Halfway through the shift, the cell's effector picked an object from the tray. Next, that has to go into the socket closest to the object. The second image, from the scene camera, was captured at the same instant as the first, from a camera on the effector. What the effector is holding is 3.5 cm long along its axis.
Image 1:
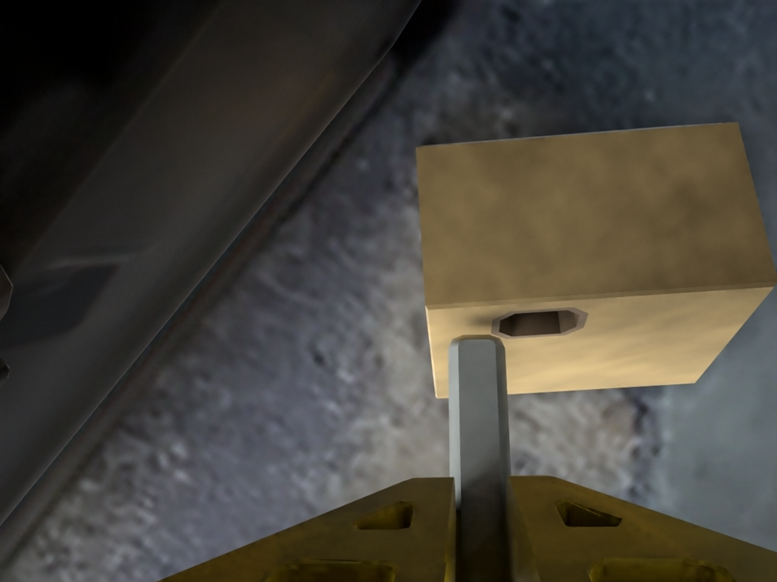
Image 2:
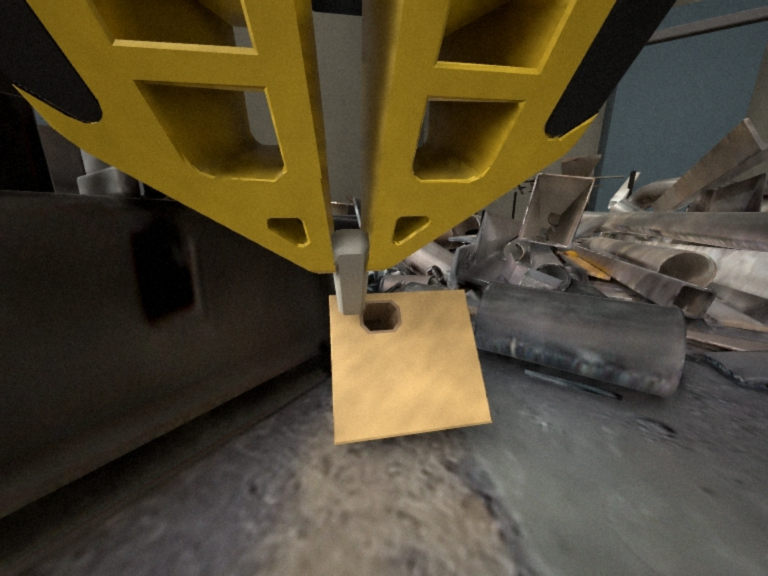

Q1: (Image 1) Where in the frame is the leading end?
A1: [476, 338]
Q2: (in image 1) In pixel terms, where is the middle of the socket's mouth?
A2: [538, 323]
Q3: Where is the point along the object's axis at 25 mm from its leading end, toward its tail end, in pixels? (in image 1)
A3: [482, 536]
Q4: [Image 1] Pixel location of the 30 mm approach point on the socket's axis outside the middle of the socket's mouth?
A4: [567, 560]
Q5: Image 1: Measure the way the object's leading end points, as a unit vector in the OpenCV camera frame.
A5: [0.02, -0.88, 0.47]
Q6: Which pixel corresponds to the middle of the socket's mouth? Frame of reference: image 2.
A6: [380, 316]
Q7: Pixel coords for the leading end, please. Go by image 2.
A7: [351, 307]
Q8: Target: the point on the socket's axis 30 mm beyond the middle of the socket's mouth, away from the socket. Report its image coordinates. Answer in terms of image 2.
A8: [402, 277]
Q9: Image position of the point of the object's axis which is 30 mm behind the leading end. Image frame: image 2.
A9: [350, 252]
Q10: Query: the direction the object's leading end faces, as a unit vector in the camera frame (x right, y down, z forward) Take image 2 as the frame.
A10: [-0.10, 0.41, 0.91]
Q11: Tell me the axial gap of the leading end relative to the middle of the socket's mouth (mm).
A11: 2.5 mm
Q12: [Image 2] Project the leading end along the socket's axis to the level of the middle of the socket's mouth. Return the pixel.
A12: [351, 310]
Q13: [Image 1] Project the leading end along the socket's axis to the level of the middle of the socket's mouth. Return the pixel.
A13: [474, 321]
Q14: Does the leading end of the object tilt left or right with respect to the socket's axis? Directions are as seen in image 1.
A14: Right
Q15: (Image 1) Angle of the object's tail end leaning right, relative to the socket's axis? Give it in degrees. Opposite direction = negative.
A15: -3
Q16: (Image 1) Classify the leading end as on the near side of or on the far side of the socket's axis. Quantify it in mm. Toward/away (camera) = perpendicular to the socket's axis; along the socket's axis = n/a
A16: Near side, 3.1 mm
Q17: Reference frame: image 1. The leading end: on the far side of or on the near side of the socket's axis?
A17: Near side
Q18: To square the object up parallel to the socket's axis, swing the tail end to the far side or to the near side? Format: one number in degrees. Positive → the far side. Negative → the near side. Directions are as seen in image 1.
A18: 4
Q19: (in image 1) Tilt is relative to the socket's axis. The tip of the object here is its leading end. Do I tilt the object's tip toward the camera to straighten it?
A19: Yes.
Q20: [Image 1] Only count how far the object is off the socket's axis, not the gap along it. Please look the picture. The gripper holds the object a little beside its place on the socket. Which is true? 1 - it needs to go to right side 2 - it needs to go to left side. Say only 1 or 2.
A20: 1
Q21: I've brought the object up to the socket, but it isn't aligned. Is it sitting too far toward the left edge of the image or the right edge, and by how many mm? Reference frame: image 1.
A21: The left edge, 8.3 mm
